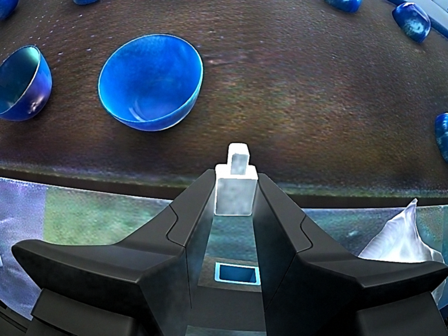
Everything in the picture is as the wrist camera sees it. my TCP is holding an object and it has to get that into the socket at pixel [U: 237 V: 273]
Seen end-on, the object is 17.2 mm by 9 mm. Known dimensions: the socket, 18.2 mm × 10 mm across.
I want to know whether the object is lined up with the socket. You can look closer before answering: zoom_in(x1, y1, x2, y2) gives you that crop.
zoom_in(100, 96, 340, 336)
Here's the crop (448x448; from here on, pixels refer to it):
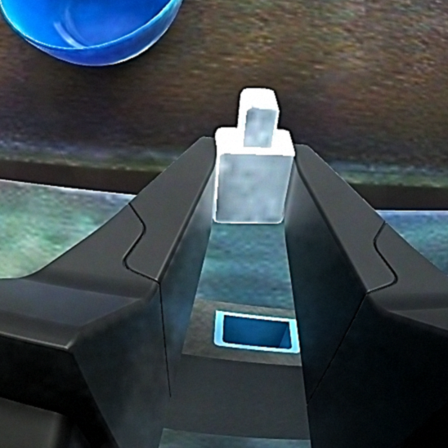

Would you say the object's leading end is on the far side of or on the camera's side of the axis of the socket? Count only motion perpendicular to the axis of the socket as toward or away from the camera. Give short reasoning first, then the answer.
Leading end at [246, 211], socket at [257, 332]
Gap along the axis ≈ 29.3 mm
Pushed straight in, it lands at [227, 294]
Its miss has a component of 28.7 px away from the camera
Scale that way ≈ 2.54 px/mm
Offset = 28.7 / 2.54 = 11.3 mm
Answer: far side

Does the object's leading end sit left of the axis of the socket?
yes

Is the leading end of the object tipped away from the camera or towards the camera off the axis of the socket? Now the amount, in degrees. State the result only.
away, 11 deg

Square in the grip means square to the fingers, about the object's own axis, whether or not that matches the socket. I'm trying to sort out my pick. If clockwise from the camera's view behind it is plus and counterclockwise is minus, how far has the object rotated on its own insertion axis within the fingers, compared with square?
-5°
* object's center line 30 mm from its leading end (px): [259, 106]
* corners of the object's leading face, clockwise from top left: [211, 199], [278, 200], [282, 225], [212, 224]
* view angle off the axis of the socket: 42 deg
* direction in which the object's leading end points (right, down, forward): [-0.07, 0.84, 0.54]
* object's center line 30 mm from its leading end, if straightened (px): [271, 98]
